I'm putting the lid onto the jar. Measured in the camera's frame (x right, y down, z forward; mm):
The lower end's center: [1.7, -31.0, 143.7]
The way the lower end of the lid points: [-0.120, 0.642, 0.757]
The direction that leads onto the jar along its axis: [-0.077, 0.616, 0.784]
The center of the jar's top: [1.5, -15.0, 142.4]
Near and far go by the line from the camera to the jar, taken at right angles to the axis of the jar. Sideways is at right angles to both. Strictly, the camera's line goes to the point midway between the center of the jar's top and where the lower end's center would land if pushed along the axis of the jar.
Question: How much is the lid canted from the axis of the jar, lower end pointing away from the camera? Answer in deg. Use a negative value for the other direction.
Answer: -2
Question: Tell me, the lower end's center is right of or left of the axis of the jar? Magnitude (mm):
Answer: Left, 1.7 mm
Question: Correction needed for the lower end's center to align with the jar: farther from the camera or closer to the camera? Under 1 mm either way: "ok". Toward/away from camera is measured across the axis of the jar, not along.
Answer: Closer
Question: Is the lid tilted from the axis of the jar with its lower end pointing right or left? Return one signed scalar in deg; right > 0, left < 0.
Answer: -2
